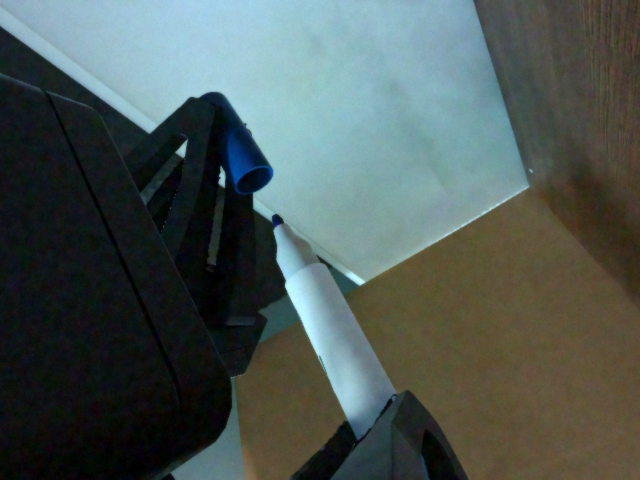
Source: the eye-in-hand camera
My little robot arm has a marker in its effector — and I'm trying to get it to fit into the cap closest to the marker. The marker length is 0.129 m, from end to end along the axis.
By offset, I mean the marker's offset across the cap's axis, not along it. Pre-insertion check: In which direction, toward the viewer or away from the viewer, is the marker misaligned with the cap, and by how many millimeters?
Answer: Away from the viewer, 8.3 mm
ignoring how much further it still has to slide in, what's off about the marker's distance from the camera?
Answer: it's too far
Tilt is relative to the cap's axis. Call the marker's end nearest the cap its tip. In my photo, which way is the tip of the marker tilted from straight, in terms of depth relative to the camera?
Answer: Away from the camera
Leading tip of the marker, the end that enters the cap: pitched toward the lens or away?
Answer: Away
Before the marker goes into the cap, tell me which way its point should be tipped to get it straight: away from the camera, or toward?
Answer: Toward
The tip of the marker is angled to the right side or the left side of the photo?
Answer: It is angled to the right side.
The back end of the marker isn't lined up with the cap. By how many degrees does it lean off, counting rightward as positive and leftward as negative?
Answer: -3°
